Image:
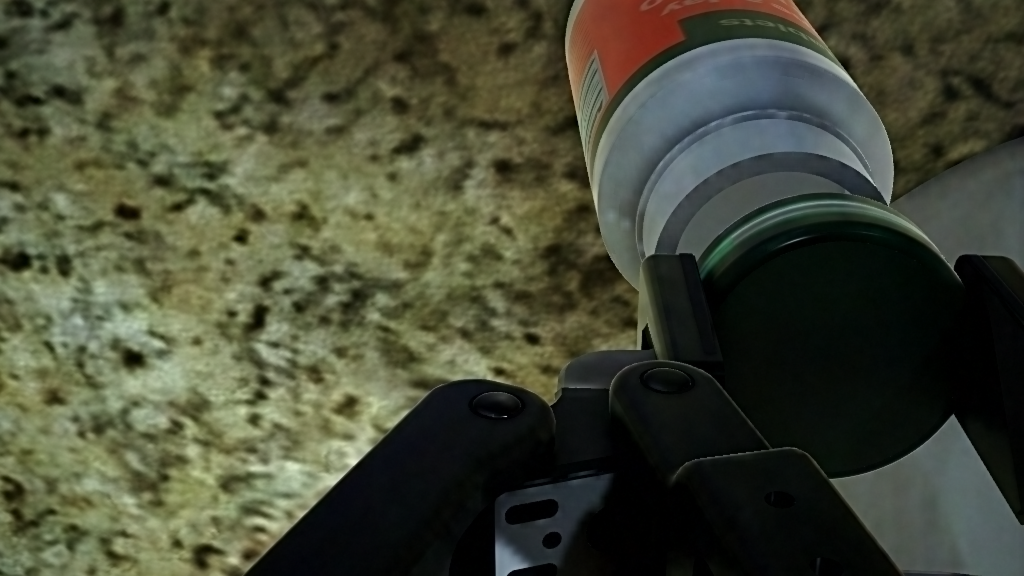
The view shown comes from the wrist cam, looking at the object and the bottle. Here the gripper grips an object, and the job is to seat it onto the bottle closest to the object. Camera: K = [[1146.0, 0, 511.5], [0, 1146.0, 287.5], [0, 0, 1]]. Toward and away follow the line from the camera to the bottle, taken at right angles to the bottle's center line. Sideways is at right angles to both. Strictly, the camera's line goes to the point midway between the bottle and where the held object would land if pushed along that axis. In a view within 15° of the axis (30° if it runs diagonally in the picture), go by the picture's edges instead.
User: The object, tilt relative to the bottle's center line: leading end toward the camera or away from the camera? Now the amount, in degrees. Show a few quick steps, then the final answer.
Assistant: Leading end at [812, 318]
10 mm back along its center line: [826, 349]
If it were straight, that would be at [831, 357]
The difference has a component of 9.4 px toward the camera
At about 5.67 px/mm, that's 9.4 / 5.67 = 1.7 mm
Its tail end leans asin(1.7 / 10) = 10° that way, so its leading end points away from the camera
So: 10° away
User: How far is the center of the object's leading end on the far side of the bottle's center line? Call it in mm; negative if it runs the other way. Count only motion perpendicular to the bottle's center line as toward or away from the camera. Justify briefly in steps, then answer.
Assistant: Leading end at [812, 318], bottle at [773, 262]
Gap along the axis ≈ 11.5 mm
Pushed straight on, it lands at [794, 278]
Its miss has a component of 22.6 px away from the camera
Scale that way ≈ 5.35 px/mm
Offset = 22.6 / 5.35 = 4.2 mm
So: 4.2
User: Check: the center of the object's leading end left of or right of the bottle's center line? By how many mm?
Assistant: 1.8 mm right
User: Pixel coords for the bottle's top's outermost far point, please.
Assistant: [814, 350]
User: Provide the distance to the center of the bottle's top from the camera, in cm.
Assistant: 18.2 cm
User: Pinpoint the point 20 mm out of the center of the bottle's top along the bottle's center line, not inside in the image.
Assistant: [806, 334]
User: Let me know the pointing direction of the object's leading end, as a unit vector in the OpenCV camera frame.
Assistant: [0.05, -0.40, 0.92]
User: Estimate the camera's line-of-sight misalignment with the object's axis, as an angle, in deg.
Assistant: 27
